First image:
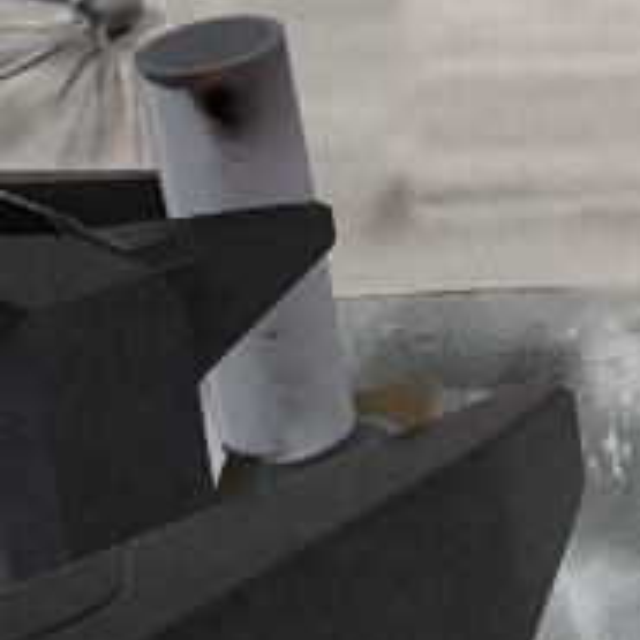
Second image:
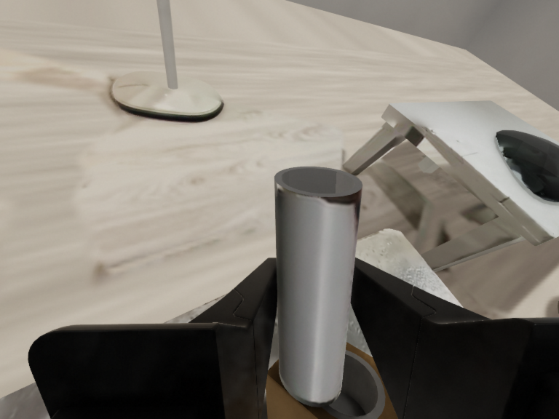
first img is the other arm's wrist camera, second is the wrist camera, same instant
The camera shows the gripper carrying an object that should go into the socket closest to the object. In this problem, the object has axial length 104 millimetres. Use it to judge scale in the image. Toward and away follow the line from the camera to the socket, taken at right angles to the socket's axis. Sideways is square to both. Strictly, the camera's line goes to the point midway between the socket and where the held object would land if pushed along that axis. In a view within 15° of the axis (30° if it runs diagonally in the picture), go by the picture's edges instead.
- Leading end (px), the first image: (288, 430)
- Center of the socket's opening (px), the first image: (325, 457)
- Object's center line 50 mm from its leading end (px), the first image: (252, 251)
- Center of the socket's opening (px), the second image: (342, 380)
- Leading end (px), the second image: (309, 374)
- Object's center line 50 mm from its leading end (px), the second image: (311, 294)
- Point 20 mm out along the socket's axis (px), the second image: (344, 350)
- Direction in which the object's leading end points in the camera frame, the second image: [0.02, 0.94, 0.33]
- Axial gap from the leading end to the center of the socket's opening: 1.2 mm
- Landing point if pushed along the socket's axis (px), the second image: (309, 376)
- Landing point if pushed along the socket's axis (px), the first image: (289, 434)
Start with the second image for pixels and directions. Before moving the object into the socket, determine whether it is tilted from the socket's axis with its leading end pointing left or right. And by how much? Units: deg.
Left, 1 deg
